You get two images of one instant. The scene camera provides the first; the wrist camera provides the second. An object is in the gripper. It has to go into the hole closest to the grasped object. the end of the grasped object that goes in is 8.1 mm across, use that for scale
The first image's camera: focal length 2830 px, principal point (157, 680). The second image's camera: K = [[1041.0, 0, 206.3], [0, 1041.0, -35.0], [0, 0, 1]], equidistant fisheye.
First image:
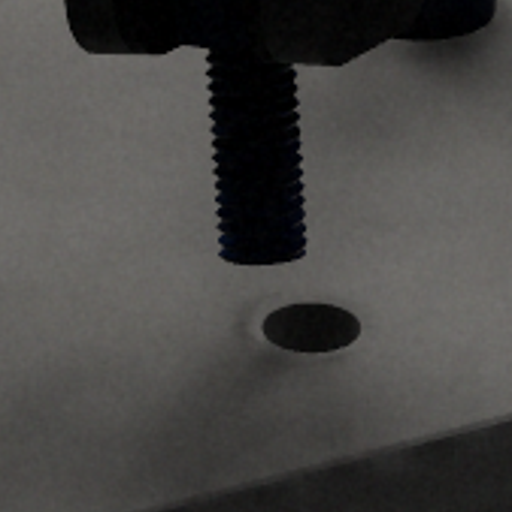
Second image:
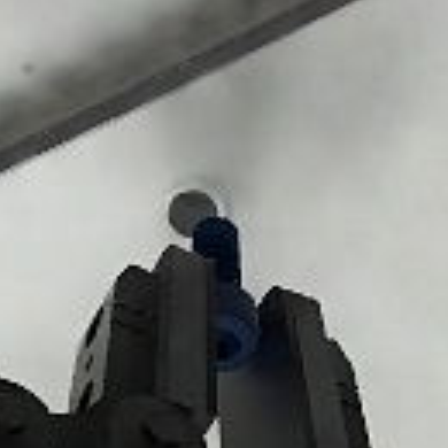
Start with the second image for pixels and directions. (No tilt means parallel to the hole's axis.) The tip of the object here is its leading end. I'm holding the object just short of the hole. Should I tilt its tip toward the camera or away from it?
Away from the camera.
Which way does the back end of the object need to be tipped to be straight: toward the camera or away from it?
The back end needs to be tipped toward the camera.
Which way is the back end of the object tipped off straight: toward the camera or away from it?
The back end is tipped away from the camera.
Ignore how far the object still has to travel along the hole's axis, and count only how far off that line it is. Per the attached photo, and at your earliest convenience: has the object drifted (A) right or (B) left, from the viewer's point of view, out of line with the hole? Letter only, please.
A
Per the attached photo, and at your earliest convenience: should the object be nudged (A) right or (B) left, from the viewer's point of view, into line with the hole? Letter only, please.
B
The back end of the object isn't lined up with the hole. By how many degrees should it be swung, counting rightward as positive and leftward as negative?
-7°
